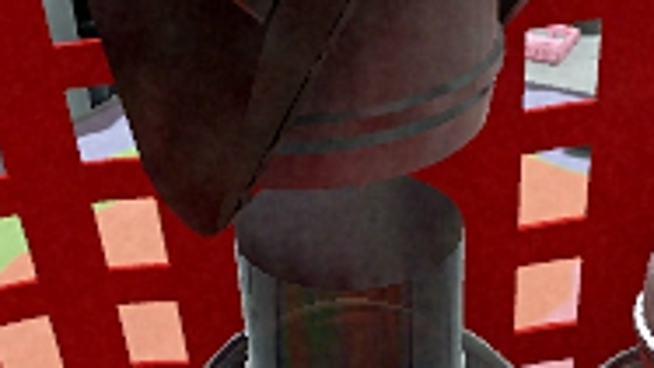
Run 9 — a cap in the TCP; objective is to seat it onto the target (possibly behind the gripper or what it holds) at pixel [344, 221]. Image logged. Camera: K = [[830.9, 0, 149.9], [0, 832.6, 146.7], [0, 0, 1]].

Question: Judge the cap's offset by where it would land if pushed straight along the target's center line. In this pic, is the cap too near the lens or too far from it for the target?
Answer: Too near

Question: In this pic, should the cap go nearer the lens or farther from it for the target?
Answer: Farther

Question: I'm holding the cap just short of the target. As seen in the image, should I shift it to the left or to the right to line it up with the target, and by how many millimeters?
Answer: To the right, 2.0 mm
